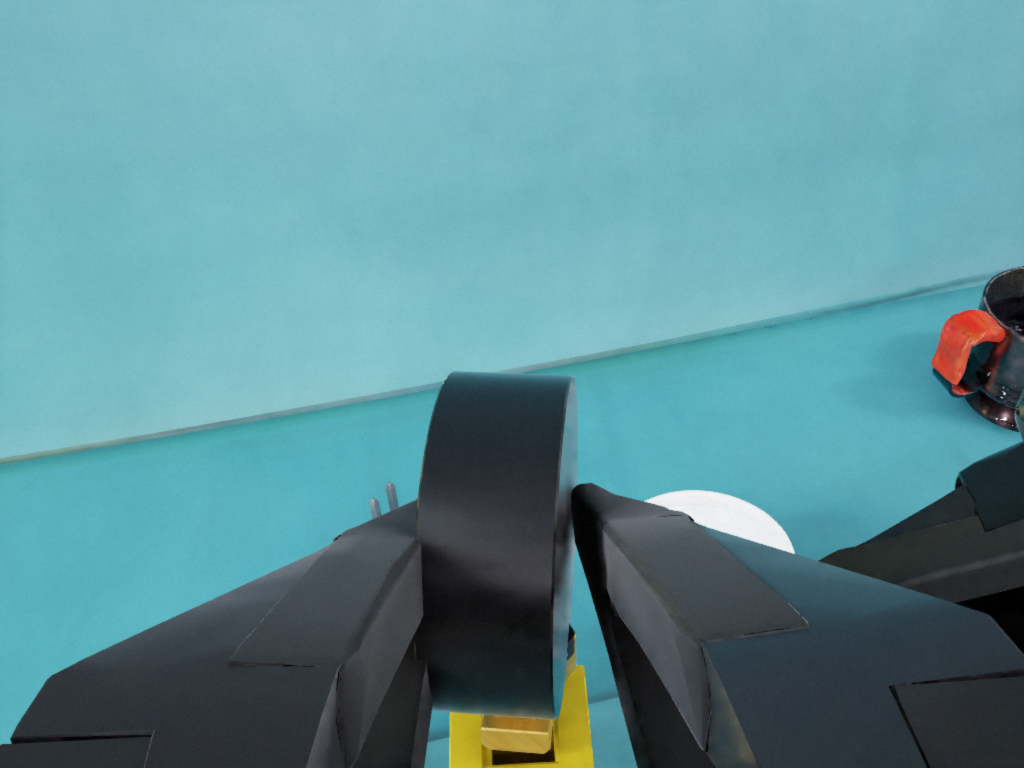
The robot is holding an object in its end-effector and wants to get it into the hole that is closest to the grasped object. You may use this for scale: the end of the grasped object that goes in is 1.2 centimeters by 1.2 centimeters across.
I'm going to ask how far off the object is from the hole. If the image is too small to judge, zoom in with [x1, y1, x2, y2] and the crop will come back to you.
[400, 488, 680, 768]
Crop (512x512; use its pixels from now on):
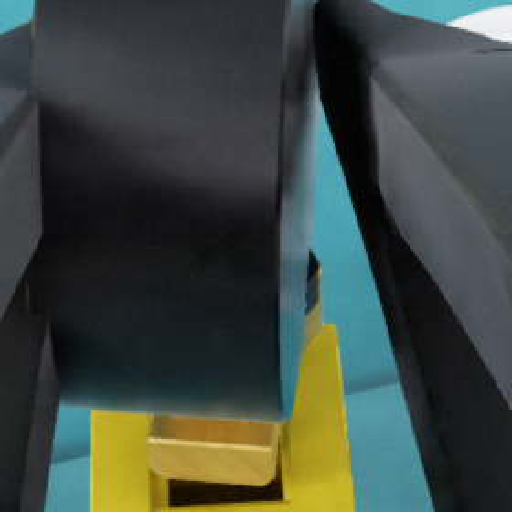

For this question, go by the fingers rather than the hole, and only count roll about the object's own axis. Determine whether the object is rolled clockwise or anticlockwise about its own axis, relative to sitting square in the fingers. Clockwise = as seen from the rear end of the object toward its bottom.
Clockwise

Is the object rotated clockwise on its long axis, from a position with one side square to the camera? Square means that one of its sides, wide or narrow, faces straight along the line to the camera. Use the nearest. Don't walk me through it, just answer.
Yes

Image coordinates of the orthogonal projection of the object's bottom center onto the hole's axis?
(216, 419)

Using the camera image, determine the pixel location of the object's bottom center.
(219, 436)

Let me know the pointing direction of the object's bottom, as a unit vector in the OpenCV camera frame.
[0.05, 0.76, 0.65]

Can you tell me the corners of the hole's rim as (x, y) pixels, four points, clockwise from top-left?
(153, 387), (279, 379), (287, 498), (155, 506)

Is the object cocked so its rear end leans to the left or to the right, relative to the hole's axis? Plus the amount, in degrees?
Right, 1°

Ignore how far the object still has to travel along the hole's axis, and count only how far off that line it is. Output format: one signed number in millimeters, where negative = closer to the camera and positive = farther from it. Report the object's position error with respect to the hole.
-1.9

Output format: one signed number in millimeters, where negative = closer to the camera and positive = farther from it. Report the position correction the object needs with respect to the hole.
1.9

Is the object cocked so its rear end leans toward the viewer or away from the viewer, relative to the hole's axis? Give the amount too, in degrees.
Away, 2°

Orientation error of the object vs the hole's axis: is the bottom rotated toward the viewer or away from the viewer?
Toward

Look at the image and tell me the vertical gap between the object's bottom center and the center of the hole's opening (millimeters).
4.2 mm

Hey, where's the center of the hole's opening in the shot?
(218, 441)

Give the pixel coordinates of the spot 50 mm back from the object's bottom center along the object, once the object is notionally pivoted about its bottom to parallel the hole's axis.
(190, 115)

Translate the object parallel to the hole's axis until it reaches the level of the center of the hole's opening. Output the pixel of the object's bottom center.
(221, 458)

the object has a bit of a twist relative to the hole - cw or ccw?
cw

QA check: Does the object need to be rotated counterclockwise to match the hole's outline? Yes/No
Yes
